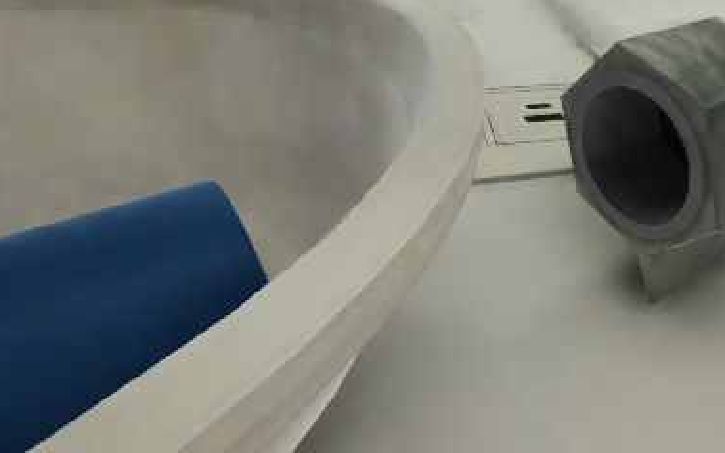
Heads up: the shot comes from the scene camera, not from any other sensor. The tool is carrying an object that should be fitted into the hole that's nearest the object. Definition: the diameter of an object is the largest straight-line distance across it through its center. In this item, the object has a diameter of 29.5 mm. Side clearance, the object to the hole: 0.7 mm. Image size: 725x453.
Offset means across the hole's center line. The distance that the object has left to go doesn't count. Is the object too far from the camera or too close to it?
Too far from the camera, by 3.7 mm.
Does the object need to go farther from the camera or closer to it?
Closer to the camera, by 3.7 mm.
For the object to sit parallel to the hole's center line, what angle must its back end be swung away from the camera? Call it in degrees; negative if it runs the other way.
1
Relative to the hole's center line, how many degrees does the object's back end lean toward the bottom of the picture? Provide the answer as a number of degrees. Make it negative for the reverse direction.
0
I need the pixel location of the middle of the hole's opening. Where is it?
(630, 157)
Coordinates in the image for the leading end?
(255, 278)
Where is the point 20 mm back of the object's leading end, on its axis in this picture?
(57, 356)
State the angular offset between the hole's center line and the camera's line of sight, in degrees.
49°
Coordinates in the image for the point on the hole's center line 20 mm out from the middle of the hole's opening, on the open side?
(556, 191)
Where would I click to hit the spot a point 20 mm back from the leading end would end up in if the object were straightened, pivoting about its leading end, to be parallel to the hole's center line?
(58, 357)
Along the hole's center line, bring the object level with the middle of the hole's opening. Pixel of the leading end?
(609, 136)
